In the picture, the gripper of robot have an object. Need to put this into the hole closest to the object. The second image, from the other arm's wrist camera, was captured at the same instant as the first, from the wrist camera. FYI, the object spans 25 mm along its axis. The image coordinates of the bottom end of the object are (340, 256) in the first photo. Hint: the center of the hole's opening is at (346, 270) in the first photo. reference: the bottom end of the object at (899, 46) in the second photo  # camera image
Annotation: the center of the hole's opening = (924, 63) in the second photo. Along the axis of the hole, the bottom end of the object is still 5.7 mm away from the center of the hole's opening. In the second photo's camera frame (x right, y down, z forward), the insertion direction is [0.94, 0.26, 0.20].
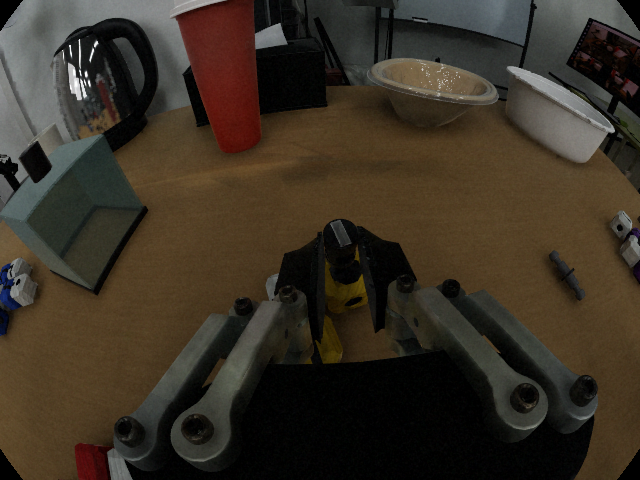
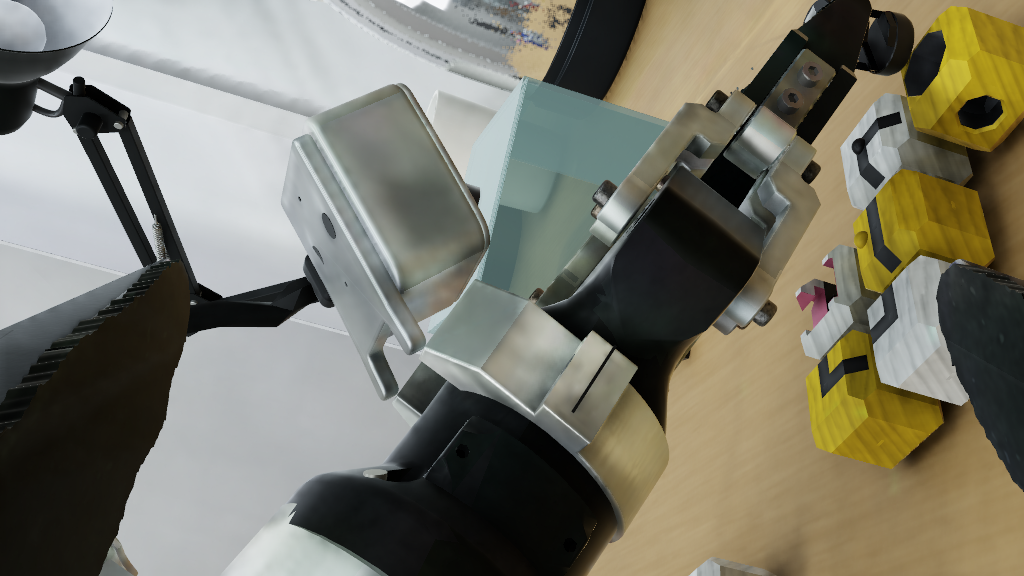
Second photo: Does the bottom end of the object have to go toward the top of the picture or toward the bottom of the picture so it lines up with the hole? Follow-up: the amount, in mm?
Down, 2.1 mm
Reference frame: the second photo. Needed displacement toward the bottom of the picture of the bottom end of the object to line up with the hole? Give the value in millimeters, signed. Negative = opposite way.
2.1
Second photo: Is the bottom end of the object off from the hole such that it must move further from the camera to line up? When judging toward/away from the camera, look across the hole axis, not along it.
No
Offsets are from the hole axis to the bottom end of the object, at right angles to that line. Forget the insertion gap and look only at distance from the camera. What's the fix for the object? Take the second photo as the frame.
Move it toward the camera.
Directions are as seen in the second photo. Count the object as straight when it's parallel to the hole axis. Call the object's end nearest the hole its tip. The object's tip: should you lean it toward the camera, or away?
toward
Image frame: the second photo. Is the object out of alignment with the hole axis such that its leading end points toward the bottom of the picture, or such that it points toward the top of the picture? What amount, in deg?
Up, 7°
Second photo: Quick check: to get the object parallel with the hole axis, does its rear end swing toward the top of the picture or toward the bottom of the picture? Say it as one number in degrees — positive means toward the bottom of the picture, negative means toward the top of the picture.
-7
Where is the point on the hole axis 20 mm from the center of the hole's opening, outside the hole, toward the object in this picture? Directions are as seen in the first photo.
(347, 249)
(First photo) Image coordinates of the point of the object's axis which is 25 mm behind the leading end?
(340, 233)
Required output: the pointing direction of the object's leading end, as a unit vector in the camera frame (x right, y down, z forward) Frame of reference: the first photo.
[0.06, 0.50, 0.86]
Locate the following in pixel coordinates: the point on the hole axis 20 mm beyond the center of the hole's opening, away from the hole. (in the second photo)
(858, 40)
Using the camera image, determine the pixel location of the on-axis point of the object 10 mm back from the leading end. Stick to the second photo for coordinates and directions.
(866, 39)
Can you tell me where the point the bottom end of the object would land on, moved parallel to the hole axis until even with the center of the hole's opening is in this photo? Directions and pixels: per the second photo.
(917, 52)
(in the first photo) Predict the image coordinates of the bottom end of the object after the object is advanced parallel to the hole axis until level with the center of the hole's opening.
(339, 262)
